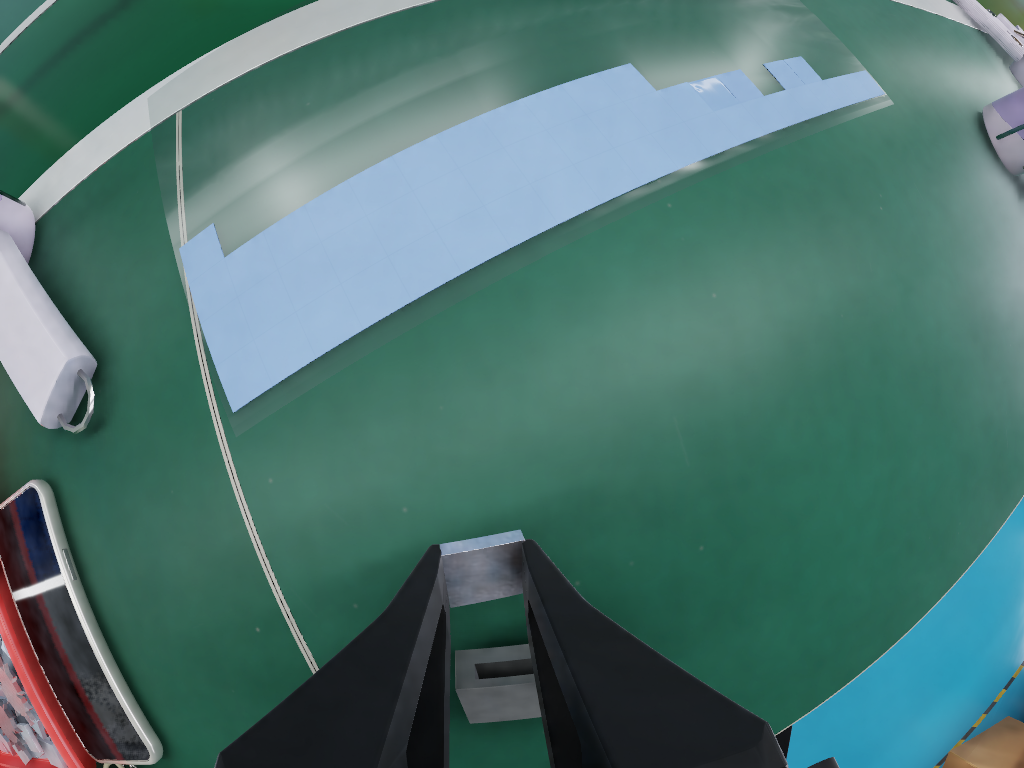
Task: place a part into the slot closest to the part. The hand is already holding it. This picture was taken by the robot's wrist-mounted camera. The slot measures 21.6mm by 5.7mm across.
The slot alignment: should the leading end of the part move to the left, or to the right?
Right
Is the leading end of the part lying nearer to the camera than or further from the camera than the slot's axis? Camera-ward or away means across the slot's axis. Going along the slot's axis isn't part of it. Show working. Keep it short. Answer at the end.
Leading end at (486, 595), slot at (510, 668)
Gap along the axis ≈ 31.6 mm
Pushed straight in, it lands at (498, 654)
Its miss has a component of 16.2 px further from the camera
Scale that way ≈ 2.71 px/mm
Offset = 16.2 / 2.71 = 6.0 mm
So: Further
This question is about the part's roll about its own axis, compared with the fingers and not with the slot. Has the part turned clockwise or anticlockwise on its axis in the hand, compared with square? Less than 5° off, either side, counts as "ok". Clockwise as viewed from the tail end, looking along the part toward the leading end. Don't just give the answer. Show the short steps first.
Across its leading end, its midline runs from (449, 602) to (523, 587)
Square in the fingers, that would run from (448, 597) to (524, 592)
So it's rolled about 10° anticlockwise
So: Anticlockwise
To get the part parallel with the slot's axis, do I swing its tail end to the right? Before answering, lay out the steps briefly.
Leading end at (486, 595)
10 mm back along its center line: (484, 570)
If it were straight, that would be at (481, 571)
The difference has a component of 2.6 px to the right
At about 4.08 px/mm, that's 2.6 / 4.08 = 0.6 mm
Its tail end leans asin(0.6 / 10) = 3° that way, so its leading end points to the left
So: No
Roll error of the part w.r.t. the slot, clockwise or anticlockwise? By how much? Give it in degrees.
11° anticlockwise
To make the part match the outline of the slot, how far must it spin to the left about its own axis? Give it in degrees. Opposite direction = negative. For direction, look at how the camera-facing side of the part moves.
11
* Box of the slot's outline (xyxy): [474, 656, 547, 679]
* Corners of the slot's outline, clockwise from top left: (474, 663), (545, 656), (547, 671), (475, 679)
